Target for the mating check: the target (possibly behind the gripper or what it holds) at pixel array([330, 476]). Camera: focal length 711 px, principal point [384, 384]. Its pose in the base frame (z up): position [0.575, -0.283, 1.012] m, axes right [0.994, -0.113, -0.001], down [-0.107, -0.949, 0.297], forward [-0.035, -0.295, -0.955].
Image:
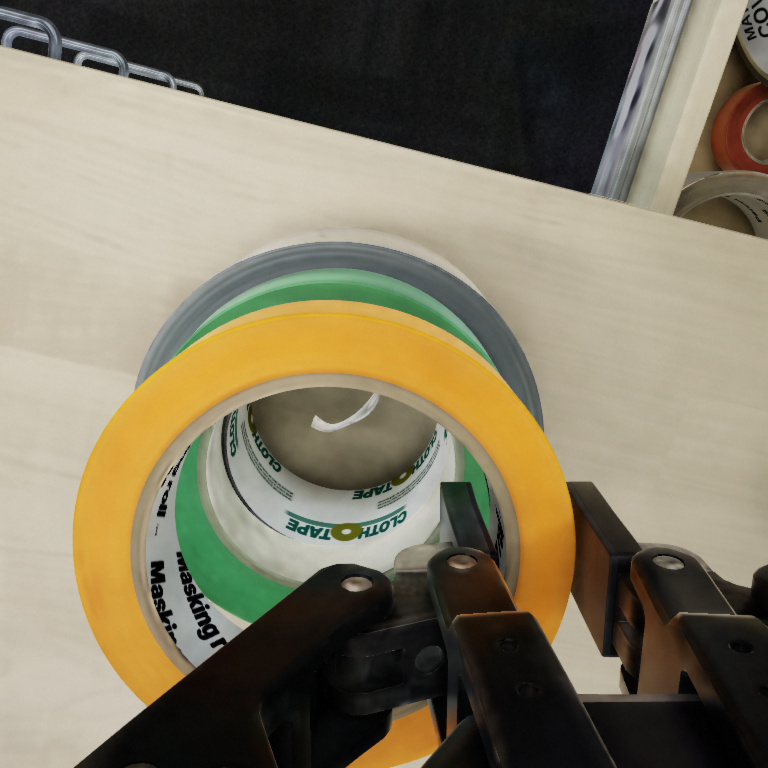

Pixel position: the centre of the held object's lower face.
[332, 518]
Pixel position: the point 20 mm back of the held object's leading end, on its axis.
[326, 556]
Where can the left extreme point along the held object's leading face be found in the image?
[112, 484]
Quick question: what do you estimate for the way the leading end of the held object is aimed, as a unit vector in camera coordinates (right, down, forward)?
[-0.01, -0.23, 0.97]
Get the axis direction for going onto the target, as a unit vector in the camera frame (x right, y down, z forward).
[0.00, -0.30, 0.95]
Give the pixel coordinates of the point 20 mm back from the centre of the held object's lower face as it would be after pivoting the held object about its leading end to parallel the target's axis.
[325, 562]
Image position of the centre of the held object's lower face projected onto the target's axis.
[318, 545]
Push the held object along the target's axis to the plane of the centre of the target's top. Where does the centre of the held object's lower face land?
[342, 453]
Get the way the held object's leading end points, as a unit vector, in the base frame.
[-0.02, -0.06, -1.00]
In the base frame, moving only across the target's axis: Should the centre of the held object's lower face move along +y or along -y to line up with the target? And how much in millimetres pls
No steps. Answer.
-y, 7.1 mm
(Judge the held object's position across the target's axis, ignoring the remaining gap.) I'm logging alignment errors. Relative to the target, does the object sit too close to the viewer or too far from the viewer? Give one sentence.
It sits too close to the viewer.
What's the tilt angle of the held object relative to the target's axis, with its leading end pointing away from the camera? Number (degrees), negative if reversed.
+4
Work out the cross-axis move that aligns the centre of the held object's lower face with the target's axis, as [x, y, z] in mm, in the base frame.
[-4.5, -7.1, 0.0]
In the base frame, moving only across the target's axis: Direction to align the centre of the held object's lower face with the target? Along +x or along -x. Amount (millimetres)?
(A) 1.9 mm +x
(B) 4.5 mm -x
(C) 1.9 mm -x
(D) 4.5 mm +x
B
